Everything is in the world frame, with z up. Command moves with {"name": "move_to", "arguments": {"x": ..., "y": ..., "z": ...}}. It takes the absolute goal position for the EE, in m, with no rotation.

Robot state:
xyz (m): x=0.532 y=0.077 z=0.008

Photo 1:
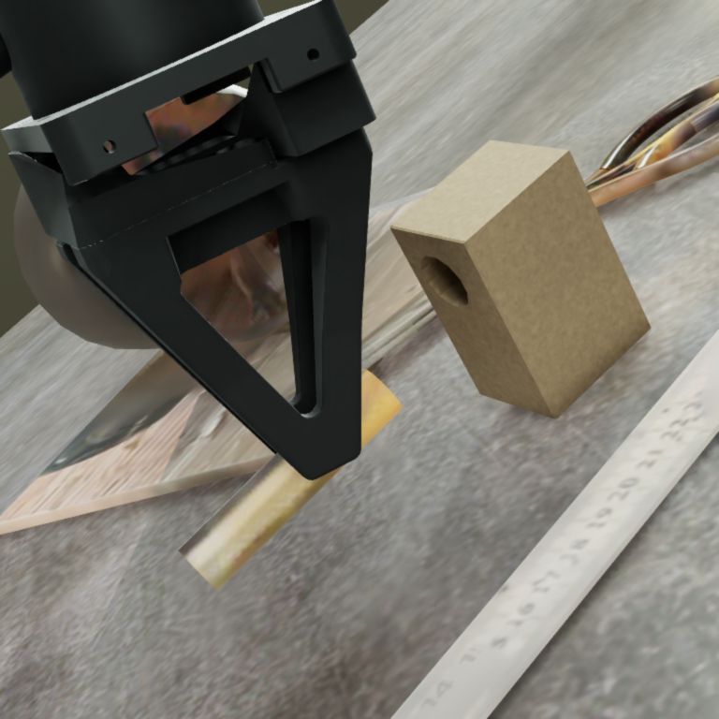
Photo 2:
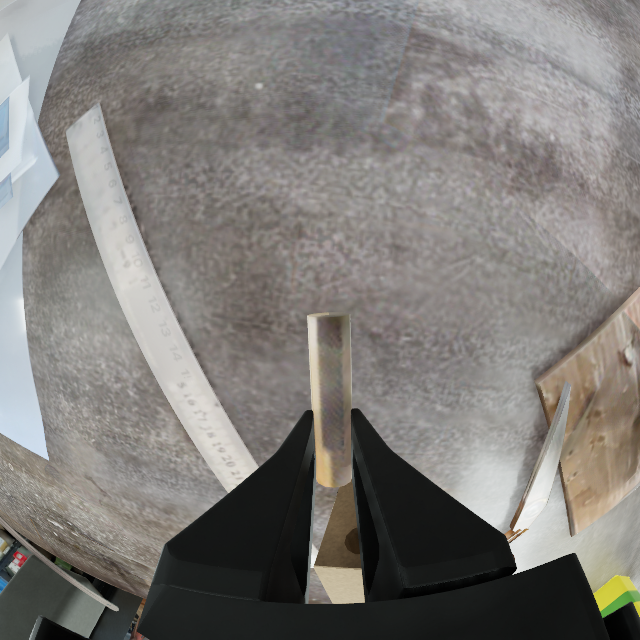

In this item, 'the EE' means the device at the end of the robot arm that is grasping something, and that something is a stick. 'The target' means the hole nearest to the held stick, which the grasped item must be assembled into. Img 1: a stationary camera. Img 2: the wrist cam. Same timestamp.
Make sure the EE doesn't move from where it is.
{"name": "move_to", "arguments": {"x": 0.532, "y": 0.077, "z": 0.008}}
